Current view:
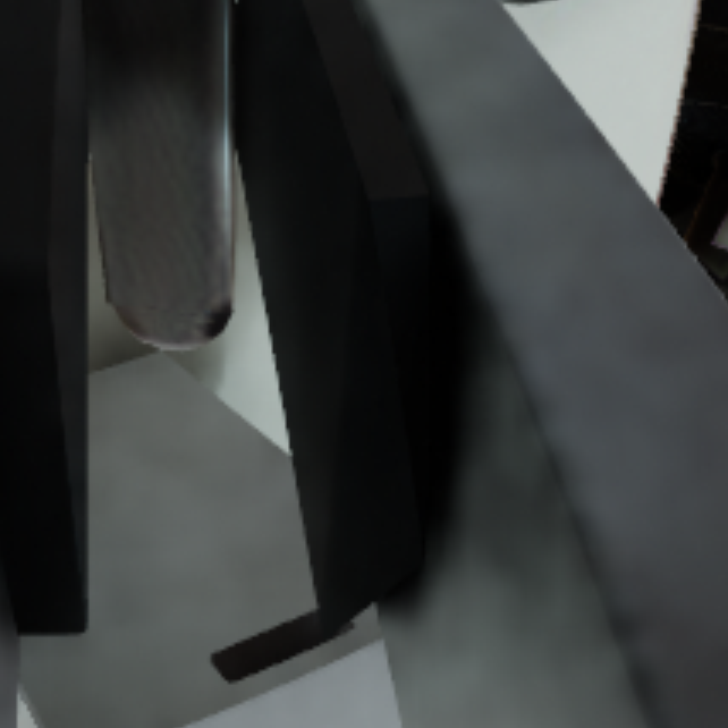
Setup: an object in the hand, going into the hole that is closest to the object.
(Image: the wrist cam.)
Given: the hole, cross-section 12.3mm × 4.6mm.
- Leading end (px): (174, 350)
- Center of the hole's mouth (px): (282, 642)
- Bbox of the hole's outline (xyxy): [204, 601, 358, 684]
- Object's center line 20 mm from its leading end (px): (158, 113)
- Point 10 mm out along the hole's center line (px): (270, 554)
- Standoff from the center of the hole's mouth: 28.7 mm
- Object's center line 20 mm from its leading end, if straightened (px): (135, 102)
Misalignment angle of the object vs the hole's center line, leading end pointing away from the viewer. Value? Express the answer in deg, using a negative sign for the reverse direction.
9
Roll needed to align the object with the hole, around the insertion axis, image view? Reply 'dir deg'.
ccw 37
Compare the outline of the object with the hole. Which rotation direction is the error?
Clockwise
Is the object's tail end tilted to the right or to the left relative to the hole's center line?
Right
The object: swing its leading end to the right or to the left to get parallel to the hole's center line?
Right
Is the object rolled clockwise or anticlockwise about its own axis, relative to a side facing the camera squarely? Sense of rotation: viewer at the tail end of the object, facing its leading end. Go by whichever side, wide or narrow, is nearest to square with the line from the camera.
Clockwise
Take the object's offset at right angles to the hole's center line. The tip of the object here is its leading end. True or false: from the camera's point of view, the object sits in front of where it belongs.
False
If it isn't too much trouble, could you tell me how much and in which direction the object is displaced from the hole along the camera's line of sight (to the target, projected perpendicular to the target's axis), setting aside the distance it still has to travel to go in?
3.0 mm away from the camera
